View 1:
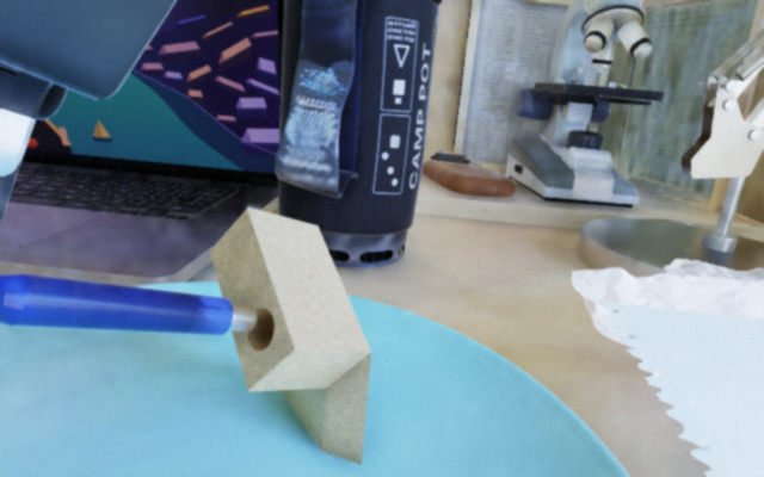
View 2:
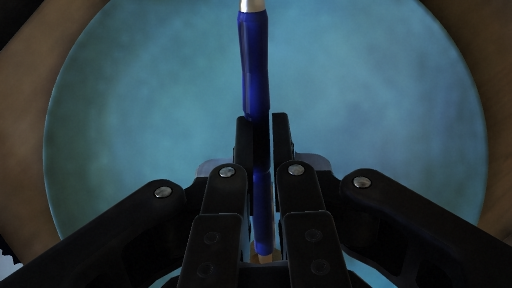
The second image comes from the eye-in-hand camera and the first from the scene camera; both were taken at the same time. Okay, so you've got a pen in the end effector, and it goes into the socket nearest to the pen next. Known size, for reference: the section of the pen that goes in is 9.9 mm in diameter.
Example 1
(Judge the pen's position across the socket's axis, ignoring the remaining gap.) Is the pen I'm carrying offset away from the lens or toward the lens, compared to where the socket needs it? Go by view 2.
It's offset toward the lens.

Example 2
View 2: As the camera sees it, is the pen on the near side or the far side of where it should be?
the near side

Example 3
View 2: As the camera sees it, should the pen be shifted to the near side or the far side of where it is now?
the far side

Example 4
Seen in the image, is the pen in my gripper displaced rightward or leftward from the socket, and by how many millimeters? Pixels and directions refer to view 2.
Rightward, 2.5 mm
